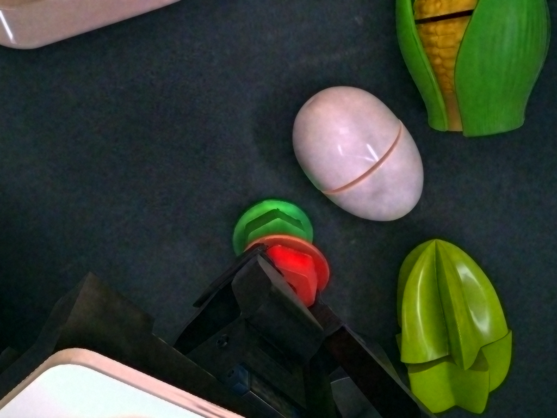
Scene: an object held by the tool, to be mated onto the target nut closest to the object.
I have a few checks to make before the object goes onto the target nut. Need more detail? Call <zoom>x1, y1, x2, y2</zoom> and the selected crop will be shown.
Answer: <zoom>230, 200, 380, 350</zoom>
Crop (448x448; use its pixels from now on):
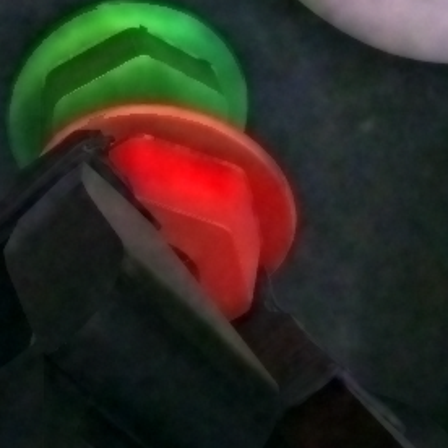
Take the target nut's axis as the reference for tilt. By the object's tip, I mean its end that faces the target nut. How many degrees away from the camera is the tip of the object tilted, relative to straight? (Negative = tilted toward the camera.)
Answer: -11°
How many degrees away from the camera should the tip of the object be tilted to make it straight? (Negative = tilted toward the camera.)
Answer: 11°
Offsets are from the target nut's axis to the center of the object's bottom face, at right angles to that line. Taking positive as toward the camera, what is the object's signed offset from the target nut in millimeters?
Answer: -3.1 mm
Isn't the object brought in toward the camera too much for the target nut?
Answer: No
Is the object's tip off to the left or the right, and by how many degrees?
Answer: The right, 22°
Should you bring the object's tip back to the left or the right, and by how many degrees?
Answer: The left, 22°
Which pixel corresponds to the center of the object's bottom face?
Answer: (163, 202)
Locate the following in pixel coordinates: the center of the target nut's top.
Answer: (140, 149)
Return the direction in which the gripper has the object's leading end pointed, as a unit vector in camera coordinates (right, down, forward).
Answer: [0.16, -0.60, 0.78]
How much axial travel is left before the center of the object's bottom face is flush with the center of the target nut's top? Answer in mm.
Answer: 10.6 mm
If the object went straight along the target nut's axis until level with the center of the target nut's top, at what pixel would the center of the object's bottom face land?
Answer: (150, 167)
